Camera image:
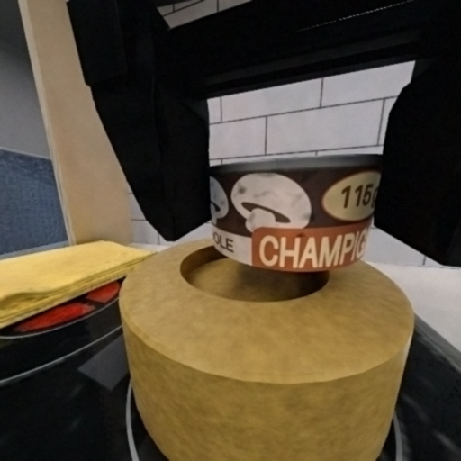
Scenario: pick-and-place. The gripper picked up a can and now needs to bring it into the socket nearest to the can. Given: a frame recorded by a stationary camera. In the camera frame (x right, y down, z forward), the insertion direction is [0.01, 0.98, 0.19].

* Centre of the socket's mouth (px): (250,259)
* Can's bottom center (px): (279,235)
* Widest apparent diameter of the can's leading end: 153 px
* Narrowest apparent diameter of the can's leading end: 52 px
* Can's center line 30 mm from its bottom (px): (282,167)
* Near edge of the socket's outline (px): (239,300)
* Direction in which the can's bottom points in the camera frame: [0.04, 0.95, 0.31]
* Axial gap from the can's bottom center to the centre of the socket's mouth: 11.5 mm
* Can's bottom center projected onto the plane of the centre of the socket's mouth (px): (278,258)
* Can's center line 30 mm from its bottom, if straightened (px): (282,168)
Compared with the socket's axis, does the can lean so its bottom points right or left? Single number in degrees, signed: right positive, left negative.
0.3
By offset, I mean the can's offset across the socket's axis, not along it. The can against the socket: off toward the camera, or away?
away
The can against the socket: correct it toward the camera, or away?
toward the camera
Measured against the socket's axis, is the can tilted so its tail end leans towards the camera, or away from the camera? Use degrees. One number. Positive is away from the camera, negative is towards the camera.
-7.1
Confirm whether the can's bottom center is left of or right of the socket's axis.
Right
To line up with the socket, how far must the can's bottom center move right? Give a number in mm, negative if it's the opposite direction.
-13.1
